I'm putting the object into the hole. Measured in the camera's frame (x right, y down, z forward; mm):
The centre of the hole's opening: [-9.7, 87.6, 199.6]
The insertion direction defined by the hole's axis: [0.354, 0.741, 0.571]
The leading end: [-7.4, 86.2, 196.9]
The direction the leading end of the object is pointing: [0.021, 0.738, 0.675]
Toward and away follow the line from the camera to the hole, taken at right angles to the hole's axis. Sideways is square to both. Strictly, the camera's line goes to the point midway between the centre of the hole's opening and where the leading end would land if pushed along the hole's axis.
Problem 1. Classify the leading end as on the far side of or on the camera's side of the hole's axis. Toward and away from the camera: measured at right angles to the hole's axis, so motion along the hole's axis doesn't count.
camera's side
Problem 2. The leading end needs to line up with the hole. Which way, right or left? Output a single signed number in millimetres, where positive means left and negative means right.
1.8
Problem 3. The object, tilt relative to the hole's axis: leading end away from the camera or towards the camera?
away
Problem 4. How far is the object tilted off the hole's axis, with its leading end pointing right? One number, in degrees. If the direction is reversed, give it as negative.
-13
